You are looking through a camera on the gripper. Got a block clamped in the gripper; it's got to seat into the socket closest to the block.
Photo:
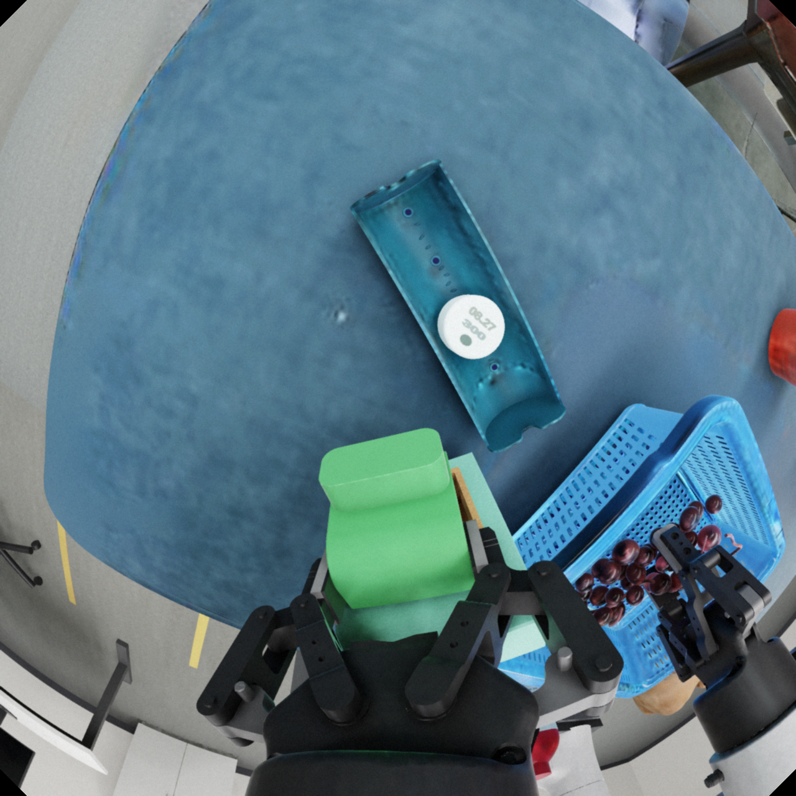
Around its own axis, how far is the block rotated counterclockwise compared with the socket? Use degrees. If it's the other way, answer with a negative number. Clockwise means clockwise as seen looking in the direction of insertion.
-6
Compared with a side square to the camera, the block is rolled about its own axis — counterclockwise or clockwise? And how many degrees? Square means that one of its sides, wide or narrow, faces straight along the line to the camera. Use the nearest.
clockwise, 15 deg
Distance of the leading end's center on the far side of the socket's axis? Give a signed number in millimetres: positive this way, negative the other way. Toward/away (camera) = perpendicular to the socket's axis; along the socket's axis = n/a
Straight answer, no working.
-14.0
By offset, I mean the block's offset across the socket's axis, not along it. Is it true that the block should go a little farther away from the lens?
Yes
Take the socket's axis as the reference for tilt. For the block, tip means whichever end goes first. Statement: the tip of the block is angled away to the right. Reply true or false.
false
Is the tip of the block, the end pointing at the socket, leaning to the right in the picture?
No
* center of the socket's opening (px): (412, 529)
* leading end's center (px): (408, 550)
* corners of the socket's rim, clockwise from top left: (352, 503), (454, 472), (487, 557), (360, 594)
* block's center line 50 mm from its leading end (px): (382, 488)
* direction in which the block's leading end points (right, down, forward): [0.25, 0.82, 0.51]
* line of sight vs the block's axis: 37 deg
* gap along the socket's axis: 1.4 mm
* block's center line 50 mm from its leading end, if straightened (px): (379, 489)
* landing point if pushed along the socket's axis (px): (409, 551)
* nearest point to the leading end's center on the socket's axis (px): (411, 527)
